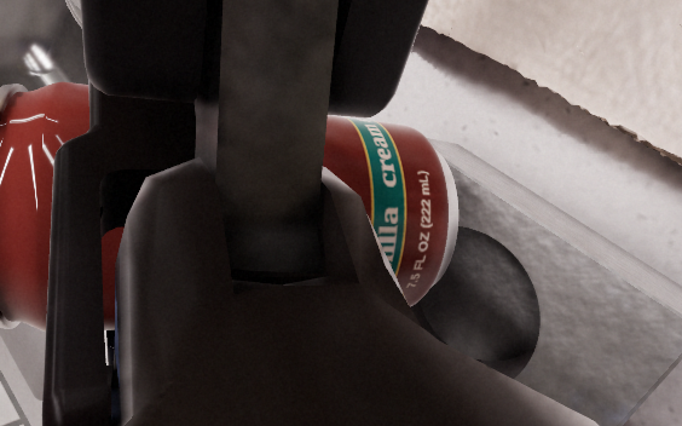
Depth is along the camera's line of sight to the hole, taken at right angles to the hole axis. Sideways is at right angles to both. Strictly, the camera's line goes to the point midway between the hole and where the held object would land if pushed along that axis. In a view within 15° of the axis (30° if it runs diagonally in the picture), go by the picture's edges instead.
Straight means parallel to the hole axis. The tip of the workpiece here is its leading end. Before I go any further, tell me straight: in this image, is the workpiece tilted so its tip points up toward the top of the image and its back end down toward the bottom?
No

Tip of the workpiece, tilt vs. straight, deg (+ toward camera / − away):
32°

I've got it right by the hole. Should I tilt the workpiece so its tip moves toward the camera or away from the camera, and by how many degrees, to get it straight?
Tip away from the camera, 32°

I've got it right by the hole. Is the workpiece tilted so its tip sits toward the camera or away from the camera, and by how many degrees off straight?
Tip toward the camera, 32°

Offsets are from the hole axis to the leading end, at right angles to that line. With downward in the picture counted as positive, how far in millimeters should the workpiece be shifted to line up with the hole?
+32.7 mm

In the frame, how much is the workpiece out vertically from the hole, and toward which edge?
32.7 mm, toward the top edge
